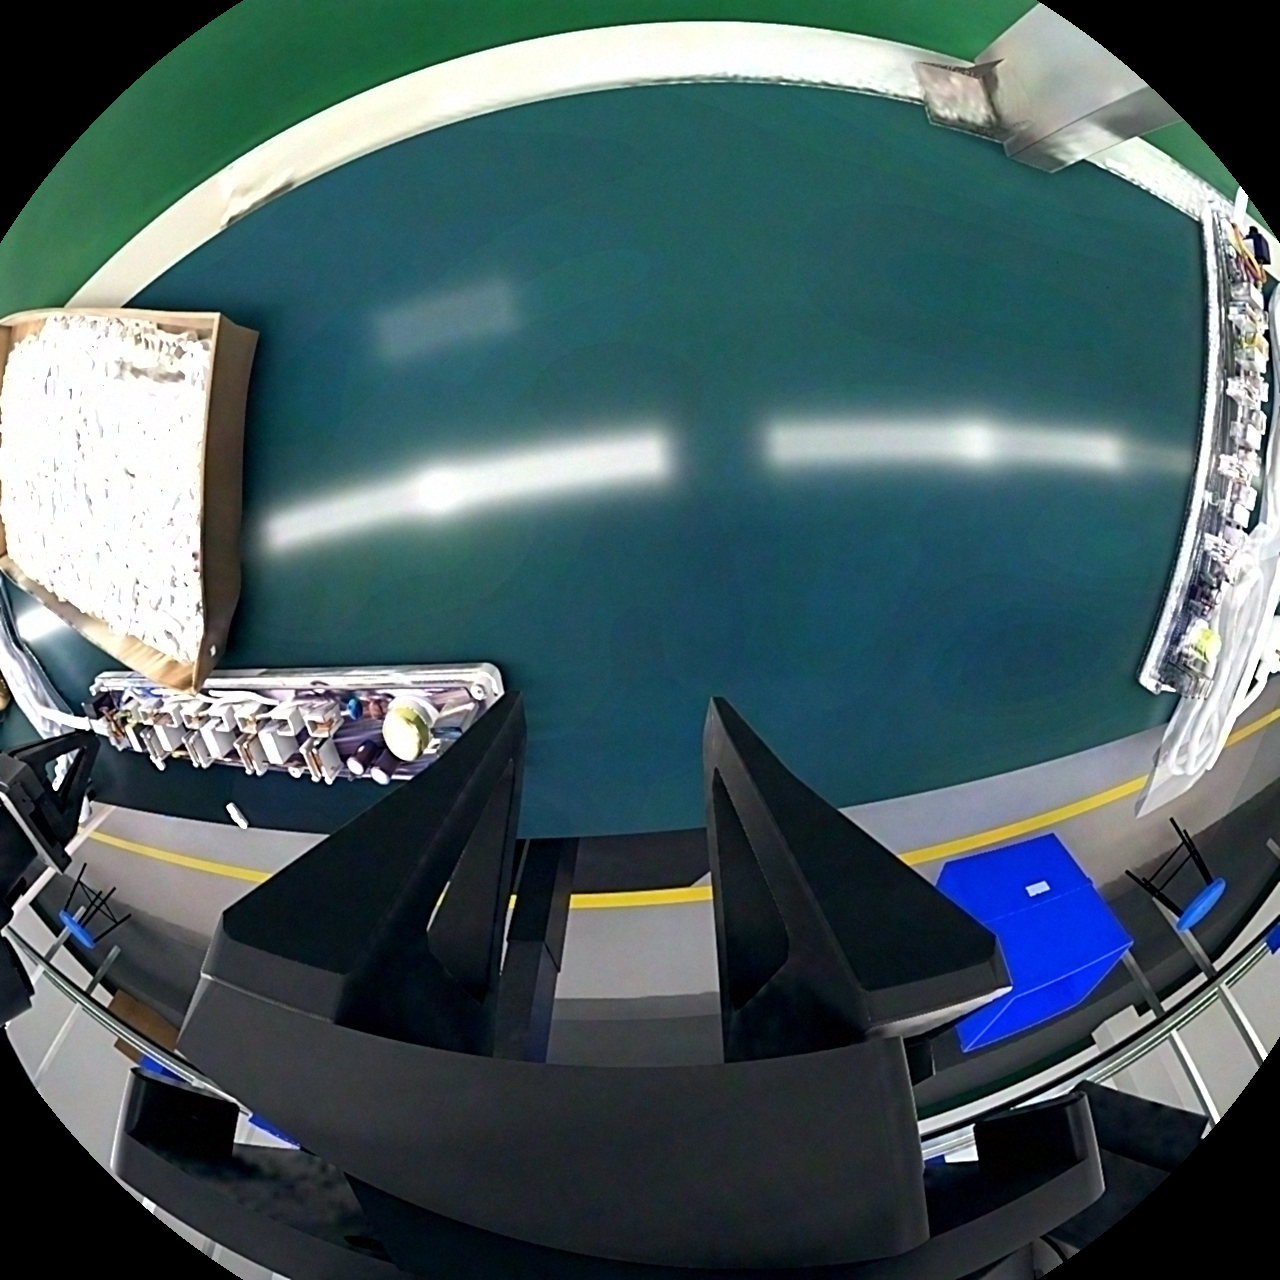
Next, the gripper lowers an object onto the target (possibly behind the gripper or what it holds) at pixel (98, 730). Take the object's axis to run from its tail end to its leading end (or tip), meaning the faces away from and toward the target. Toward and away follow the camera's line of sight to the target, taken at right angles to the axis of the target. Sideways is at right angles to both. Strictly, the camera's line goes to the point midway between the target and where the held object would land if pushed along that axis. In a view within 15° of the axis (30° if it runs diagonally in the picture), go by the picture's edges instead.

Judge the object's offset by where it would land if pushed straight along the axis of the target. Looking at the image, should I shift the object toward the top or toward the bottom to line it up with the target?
Shift it toward the bottom of the image.
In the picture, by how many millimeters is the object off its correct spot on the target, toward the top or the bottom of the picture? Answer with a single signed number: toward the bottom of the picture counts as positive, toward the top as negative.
-3.9 mm
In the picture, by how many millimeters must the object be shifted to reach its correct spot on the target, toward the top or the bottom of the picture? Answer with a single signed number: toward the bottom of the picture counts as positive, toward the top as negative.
+3.9 mm
